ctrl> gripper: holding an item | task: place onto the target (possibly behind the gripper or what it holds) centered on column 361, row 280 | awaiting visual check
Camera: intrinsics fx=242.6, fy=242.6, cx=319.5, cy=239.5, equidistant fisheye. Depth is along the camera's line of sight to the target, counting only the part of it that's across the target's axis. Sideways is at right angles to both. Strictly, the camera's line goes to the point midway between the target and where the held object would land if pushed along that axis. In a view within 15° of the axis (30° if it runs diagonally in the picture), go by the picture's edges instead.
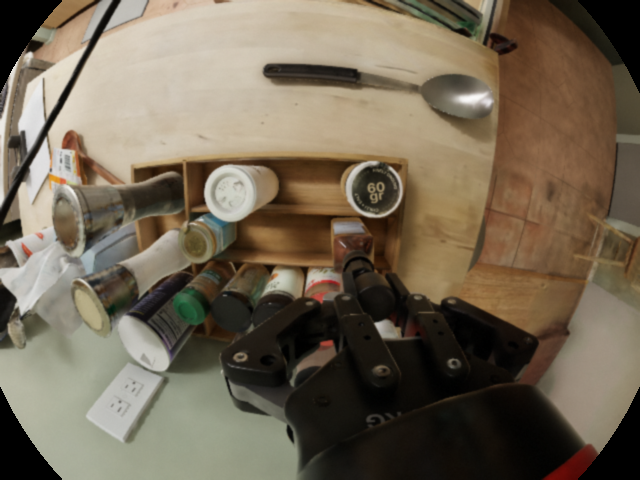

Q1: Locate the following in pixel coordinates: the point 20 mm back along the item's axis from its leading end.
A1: (375, 305)
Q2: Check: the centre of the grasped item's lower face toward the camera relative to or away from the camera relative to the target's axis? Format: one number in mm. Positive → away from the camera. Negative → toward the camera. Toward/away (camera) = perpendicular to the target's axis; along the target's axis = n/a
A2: -2.2
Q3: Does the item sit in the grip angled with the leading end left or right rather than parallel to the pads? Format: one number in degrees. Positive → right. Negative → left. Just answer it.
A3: 0
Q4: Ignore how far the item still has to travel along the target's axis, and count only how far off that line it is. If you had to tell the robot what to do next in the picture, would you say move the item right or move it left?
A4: I'd say move it left.
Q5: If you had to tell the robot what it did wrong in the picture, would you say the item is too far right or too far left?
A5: I'd say it's too far right.
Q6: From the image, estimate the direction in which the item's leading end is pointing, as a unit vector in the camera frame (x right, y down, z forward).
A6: [0.02, -0.27, 0.96]
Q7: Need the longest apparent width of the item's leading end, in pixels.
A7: 39 px
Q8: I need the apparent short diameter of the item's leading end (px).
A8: 34 px
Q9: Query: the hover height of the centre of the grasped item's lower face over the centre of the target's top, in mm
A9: 21.4 mm
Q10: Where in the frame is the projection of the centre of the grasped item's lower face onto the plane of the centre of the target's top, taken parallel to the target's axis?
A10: (364, 276)
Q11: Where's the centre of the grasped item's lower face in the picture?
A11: (369, 289)
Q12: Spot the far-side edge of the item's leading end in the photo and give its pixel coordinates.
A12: (374, 305)
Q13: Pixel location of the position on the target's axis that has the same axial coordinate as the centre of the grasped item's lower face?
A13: (365, 294)
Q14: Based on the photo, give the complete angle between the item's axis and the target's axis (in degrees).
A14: 1 deg
